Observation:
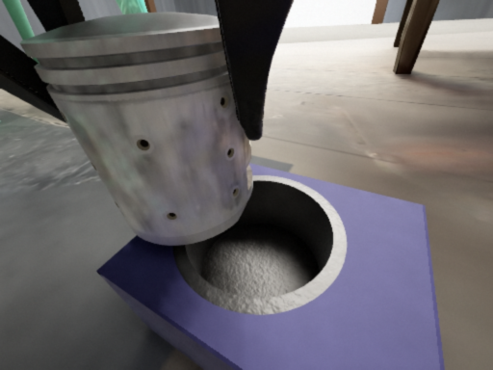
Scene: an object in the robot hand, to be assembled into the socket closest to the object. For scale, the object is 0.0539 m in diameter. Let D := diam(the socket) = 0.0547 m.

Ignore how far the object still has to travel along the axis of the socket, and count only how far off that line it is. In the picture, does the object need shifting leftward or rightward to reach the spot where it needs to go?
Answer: It needs shifting rightward.
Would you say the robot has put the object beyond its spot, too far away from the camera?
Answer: Yes
